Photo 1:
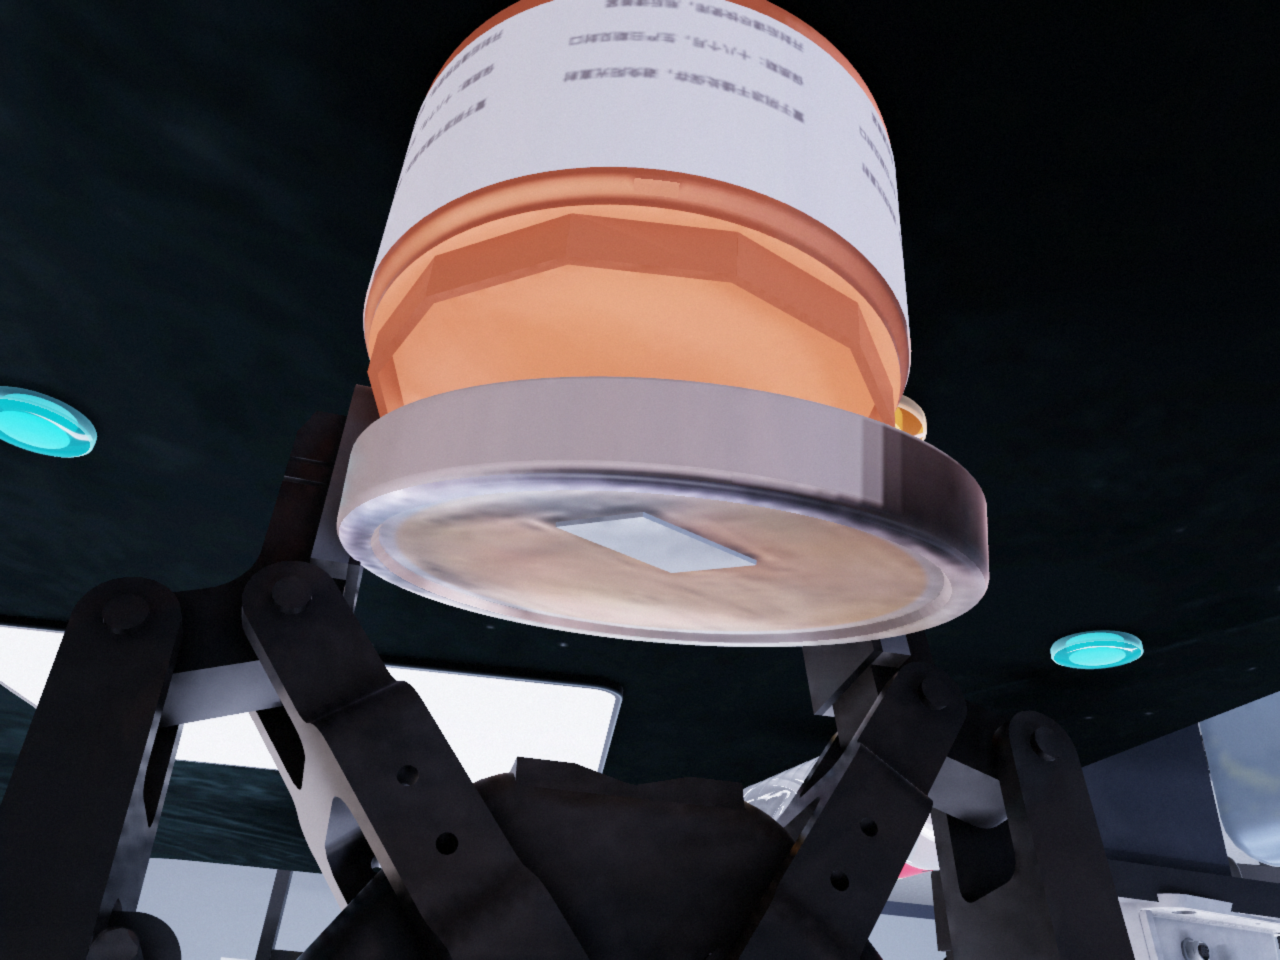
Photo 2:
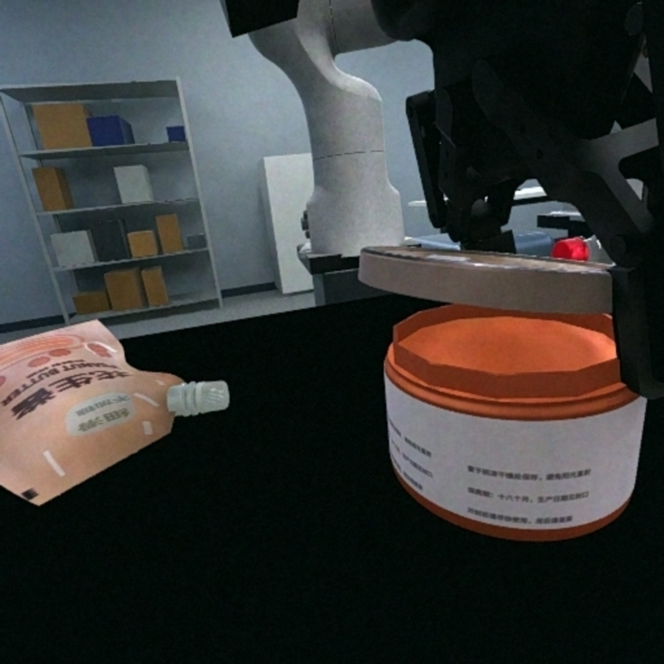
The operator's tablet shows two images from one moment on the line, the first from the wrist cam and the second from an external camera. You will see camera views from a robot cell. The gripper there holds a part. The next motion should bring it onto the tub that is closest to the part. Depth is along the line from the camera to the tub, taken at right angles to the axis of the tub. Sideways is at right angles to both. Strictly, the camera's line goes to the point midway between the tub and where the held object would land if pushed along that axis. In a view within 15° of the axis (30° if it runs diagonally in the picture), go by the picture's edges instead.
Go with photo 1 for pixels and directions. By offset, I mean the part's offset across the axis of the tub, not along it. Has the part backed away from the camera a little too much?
No
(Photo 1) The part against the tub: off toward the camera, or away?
toward the camera
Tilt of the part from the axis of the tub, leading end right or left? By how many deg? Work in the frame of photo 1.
Right, 1°
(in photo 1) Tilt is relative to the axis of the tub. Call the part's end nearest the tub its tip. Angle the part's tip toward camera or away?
away
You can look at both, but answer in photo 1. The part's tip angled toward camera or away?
toward
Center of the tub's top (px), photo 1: [629, 438]
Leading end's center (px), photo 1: [663, 512]
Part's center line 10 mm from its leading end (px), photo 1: [657, 581]
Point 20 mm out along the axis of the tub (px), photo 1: [617, 556]
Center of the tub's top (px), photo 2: [503, 329]
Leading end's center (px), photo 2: [481, 287]
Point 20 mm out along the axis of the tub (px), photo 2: [504, 272]
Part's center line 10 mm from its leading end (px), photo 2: [485, 258]
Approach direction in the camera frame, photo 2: [0.10, 0.95, 0.31]
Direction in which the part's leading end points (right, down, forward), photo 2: [-0.07, 0.97, 0.25]
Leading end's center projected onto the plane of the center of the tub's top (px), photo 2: [481, 327]
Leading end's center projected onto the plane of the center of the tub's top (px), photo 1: [669, 425]
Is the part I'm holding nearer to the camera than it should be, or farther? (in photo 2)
It's farther than it should be.
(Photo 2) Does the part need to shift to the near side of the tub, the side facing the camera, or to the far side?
near
